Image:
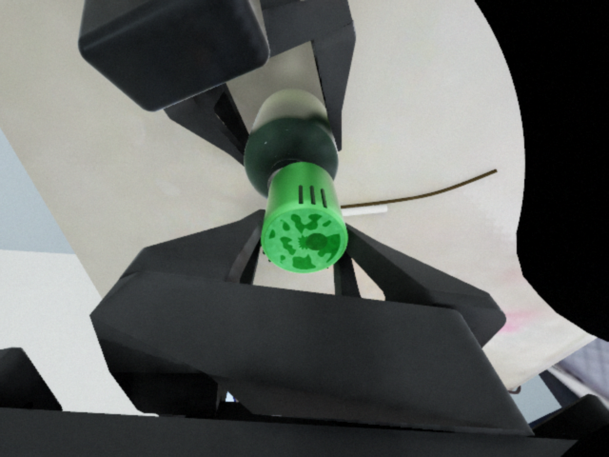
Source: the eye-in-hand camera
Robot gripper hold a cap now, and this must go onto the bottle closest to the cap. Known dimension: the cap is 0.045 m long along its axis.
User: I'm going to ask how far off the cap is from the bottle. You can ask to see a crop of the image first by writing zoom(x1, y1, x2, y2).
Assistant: zoom(250, 140, 390, 280)
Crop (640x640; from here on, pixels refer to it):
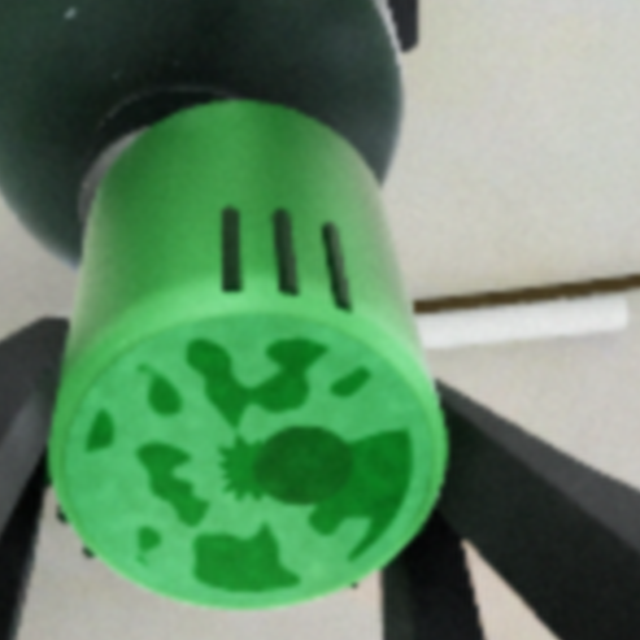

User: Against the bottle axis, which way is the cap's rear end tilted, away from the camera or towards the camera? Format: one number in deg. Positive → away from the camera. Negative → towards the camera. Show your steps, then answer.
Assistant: Leading end at [238, 244]
30 mm back along its center line: [244, 380]
If it were straight, that would be at [241, 400]
The difference has a component of 19.0 px towards the camera
At about 7.6 px/mm, that's 19.0 / 7.6 = 2.5 mm
Its rear end leans asin(2.5 / 30) = 5° that way, so its leading end points away from the camera
Answer: -5

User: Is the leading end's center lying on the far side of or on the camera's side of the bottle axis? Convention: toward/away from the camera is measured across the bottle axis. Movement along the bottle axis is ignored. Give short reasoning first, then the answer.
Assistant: Leading end at [238, 244], bottle at [183, 220]
Gap along the axis ≈ 2.6 mm
Pushed straight on, it lands at [238, 232]
Its miss has a component of 10.9 px away from the camera
Scale that way ≈ 7.01 px/mm
Offset = 10.9 / 7.01 = 1.6 mm
Answer: Far side

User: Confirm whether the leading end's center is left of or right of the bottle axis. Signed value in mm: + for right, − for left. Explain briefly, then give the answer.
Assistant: Leading end at [238, 244], bottle at [183, 220]
Gap along the axis ≈ 2.6 mm
Pushed straight on, it lands at [238, 232]
Its miss has a component of 55.1 px right
Scale that way ≈ 8.13 px/mm
Offset = 55.1 / 8.13 = 6.8 mm
Answer: 6.8

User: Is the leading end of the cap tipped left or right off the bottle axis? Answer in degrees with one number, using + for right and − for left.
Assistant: -1
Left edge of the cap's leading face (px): [87, 241]
